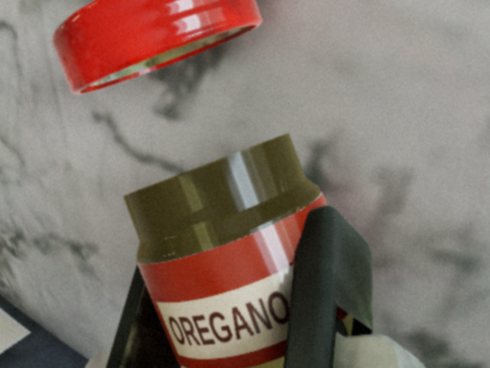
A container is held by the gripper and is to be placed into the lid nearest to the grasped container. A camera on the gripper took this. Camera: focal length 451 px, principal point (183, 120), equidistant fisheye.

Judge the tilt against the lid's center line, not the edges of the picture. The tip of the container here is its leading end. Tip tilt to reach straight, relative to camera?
11.0° toward the camera.
